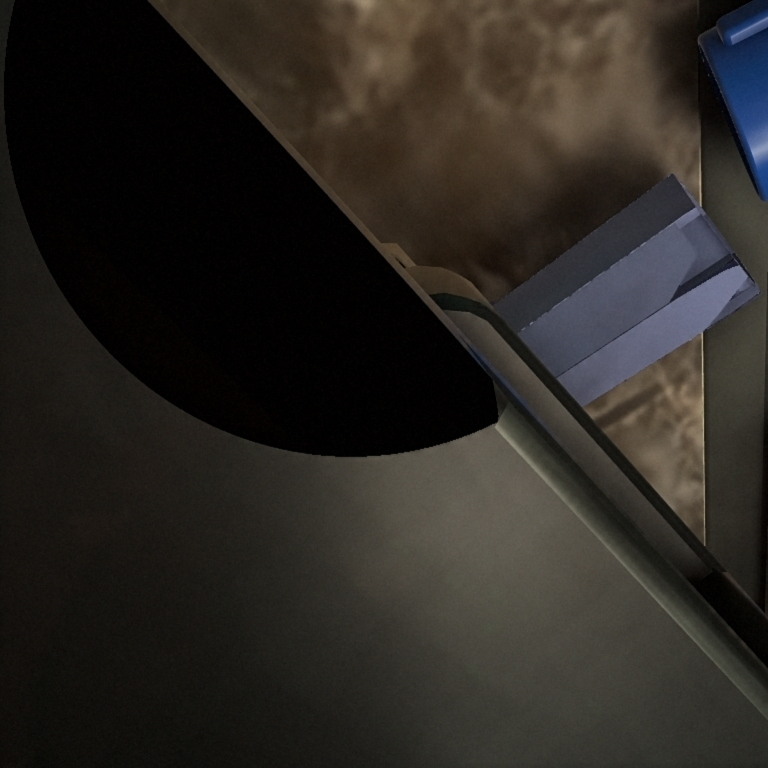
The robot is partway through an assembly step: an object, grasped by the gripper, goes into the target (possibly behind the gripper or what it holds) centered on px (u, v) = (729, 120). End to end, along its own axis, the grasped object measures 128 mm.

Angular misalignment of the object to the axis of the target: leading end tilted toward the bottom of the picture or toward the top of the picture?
up
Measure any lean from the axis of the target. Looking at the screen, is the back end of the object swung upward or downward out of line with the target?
downward
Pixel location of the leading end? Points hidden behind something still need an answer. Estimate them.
(718, 232)
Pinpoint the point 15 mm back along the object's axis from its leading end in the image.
(611, 304)
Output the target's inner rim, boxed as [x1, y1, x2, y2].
[698, 44, 759, 196]
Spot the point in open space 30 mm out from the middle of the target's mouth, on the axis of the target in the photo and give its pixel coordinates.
(500, 228)
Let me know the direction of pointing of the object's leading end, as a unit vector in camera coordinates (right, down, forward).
[0.72, -0.53, -0.45]
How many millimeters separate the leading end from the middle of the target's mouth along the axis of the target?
5.5 mm
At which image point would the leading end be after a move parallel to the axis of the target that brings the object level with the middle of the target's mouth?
(766, 212)
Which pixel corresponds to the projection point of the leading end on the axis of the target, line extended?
(682, 143)
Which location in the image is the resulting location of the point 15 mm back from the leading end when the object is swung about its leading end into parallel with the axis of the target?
(598, 281)
